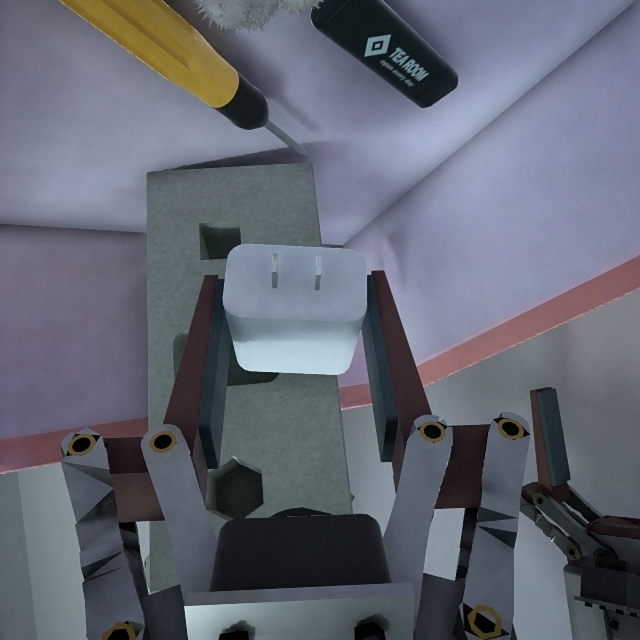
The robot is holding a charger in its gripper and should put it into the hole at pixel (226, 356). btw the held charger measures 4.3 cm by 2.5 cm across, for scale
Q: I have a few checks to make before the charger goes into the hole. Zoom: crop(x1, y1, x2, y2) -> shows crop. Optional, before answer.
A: crop(80, 150, 450, 520)
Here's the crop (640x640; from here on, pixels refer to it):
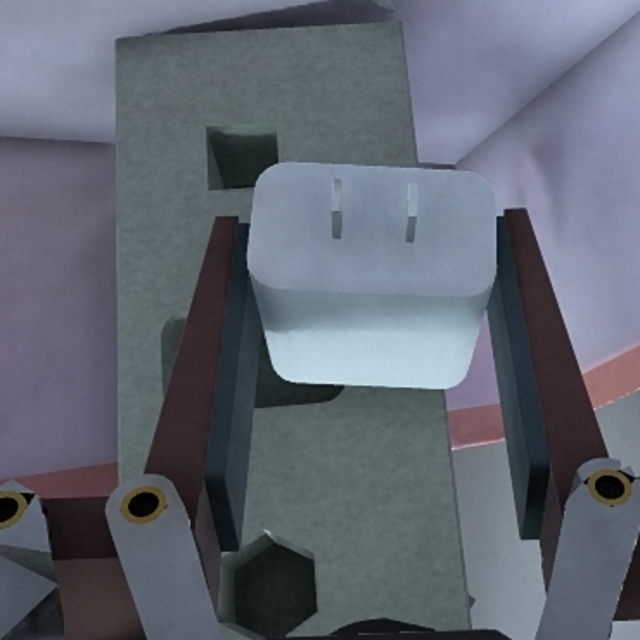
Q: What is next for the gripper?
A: Swing the charger's back end 5° to the near side, pivoting on its leading end. Turn it 8° counterclockwise, as seen from its back end. Move the charger 27.6 mm left and 5.9 mm to the far side. Then push it straight in.
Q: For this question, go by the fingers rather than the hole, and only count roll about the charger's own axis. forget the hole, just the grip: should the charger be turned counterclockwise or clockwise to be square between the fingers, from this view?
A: counterclockwise
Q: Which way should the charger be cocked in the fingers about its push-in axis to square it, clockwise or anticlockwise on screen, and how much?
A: anticlockwise, 4°
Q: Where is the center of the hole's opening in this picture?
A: (253, 356)
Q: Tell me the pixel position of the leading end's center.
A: (371, 333)
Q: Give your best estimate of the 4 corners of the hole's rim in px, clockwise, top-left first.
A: (160, 313), (339, 298), (348, 400), (162, 416)
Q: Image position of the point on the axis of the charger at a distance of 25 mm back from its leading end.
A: (372, 287)
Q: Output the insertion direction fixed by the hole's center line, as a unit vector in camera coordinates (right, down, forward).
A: [-0.06, 0.32, 0.95]
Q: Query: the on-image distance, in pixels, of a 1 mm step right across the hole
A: 4.2
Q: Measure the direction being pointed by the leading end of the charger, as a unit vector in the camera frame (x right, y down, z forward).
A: [-0.05, 0.41, 0.91]
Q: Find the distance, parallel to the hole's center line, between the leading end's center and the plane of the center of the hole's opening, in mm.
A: 22.8 mm
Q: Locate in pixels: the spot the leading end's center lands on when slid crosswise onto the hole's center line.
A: (243, 329)
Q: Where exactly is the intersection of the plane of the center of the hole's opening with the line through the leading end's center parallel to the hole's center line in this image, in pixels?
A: (370, 360)
